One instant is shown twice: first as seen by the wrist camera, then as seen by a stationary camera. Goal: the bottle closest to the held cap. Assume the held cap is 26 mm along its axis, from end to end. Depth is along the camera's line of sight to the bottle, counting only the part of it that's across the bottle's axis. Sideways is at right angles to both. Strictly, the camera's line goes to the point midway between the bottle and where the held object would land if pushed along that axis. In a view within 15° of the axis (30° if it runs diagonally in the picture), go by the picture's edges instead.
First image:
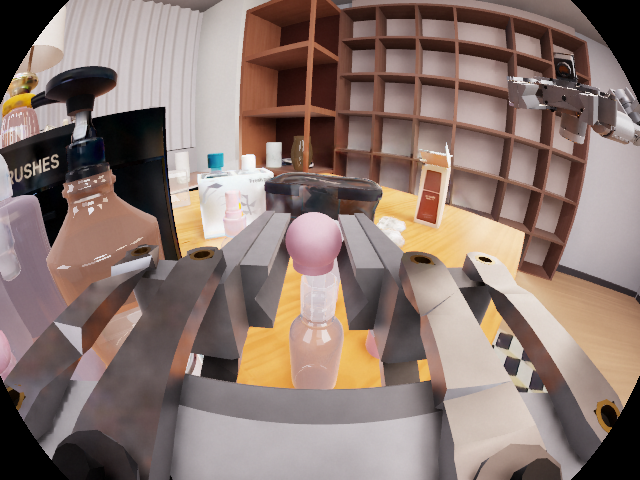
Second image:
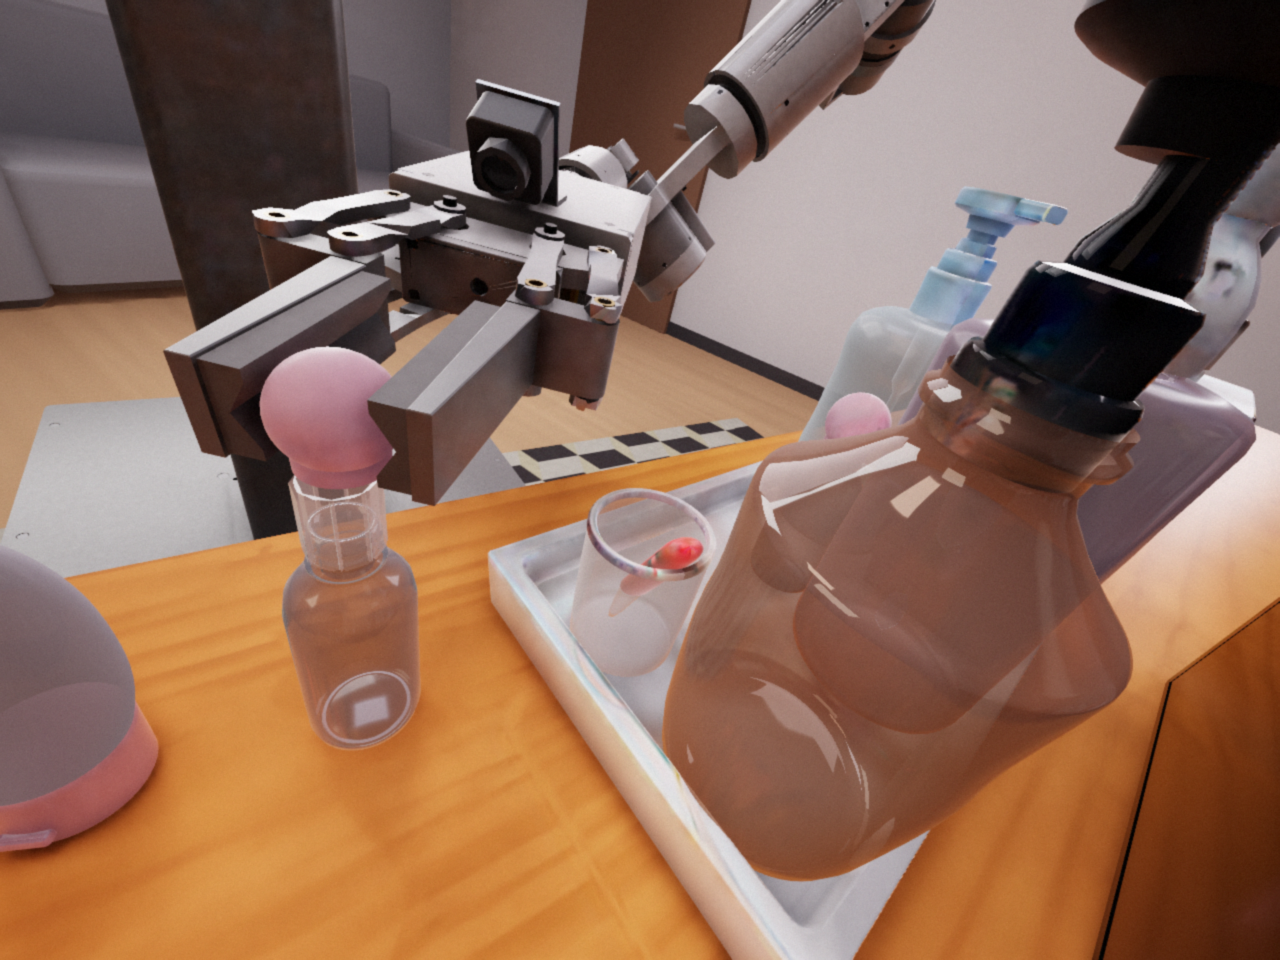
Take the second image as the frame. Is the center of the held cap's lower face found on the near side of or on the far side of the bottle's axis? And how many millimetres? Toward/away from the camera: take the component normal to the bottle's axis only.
Near side, 3 mm
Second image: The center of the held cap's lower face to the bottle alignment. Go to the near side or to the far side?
Far side
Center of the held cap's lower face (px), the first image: x=313, y=265
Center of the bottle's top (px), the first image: x=319, y=278
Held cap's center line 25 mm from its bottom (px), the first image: x=314, y=215
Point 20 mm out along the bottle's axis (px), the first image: x=321, y=240
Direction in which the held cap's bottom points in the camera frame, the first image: [-0.03, 0.92, 0.40]
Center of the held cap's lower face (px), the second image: x=344, y=462
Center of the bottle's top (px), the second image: x=336, y=478
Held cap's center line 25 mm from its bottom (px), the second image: x=330, y=356
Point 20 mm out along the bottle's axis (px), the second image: x=326, y=399
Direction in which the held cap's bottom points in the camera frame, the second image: [-0.23, 0.79, 0.57]
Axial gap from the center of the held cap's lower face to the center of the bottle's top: 6 mm
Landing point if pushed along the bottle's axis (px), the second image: x=346, y=485
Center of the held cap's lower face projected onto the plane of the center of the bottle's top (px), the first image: x=312, y=276
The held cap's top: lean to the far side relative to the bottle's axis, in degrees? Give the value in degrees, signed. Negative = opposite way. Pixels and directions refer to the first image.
1
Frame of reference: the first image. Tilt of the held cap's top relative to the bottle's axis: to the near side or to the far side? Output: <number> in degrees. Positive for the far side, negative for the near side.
1
